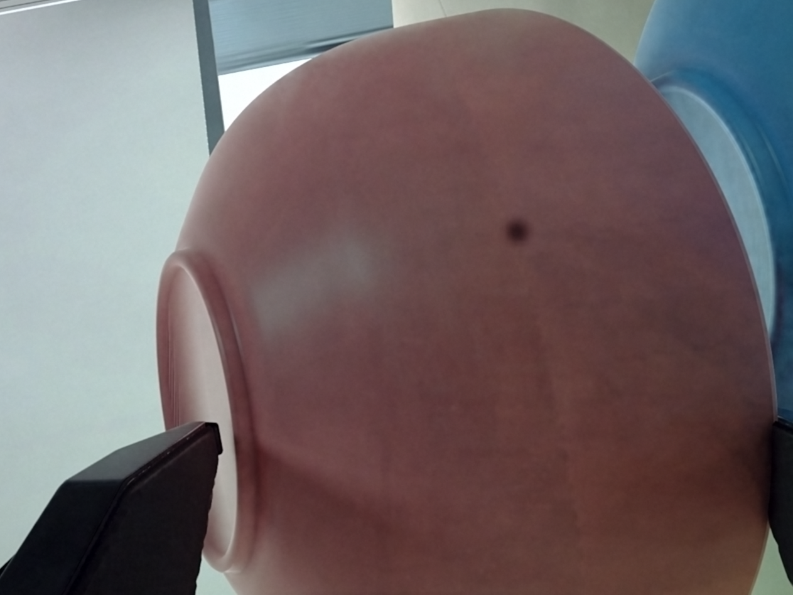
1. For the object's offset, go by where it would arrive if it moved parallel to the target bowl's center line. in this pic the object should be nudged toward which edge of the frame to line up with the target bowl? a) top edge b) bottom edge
a
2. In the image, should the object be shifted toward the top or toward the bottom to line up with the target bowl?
Toward the top
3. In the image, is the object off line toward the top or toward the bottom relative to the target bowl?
Toward the bottom
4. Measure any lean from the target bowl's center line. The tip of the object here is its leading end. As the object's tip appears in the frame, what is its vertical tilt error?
Tip tilted down
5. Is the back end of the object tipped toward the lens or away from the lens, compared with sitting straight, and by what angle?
Toward the lens, 24°
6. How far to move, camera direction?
33 mm toward the camera.
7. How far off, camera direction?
33 mm too far from the camera.
